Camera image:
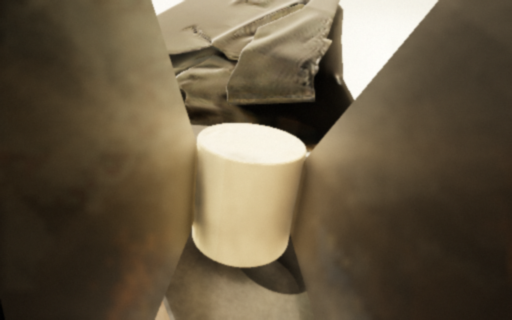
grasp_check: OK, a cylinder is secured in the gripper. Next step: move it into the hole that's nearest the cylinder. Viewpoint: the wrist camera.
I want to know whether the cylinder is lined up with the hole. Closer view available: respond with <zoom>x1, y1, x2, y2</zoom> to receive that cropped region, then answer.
<zoom>80, 10, 390, 320</zoom>
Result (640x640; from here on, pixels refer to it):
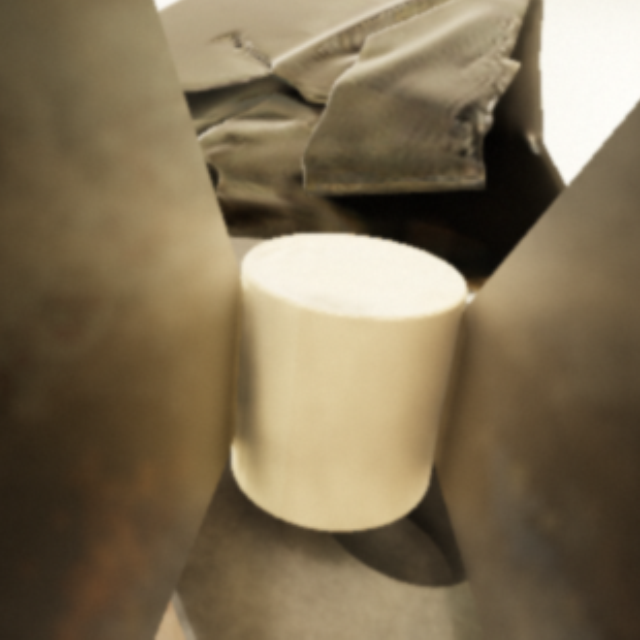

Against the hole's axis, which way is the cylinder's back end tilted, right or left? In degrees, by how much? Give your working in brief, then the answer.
Leading end at (331, 463)
20 mm back along its center line: (347, 337)
If it were straight, that would be at (380, 348)
The difference has a component of 34.4 px left
At about 7.74 px/mm, that's 34.4 / 7.74 = 4.4 mm
Its back end leans asin(4.4 / 20) = 13° that way, so its leading end points right
Answer: Left, 13 deg

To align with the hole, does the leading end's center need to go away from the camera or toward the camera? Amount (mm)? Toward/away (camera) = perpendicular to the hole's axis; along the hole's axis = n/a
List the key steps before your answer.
Leading end at (331, 463), hole at (402, 505)
Gap along the axis ≈ 5.1 mm
Pushed straight in, it lands at (320, 489)
Its miss has a component of 23.2 px toward the camera
Scale that way ≈ 4.52 px/mm
Offset = 23.2 / 4.52 = 5.1 mm
Answer: Away, 5.1 mm

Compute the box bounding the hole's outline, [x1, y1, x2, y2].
[310, 439, 491, 587]

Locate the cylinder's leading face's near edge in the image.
(294, 526)

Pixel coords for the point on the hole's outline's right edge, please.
(491, 549)

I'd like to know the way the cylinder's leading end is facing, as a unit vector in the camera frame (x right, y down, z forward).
[-0.12, 0.91, 0.40]

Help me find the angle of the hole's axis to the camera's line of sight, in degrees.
51 deg

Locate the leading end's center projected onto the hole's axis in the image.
(415, 479)
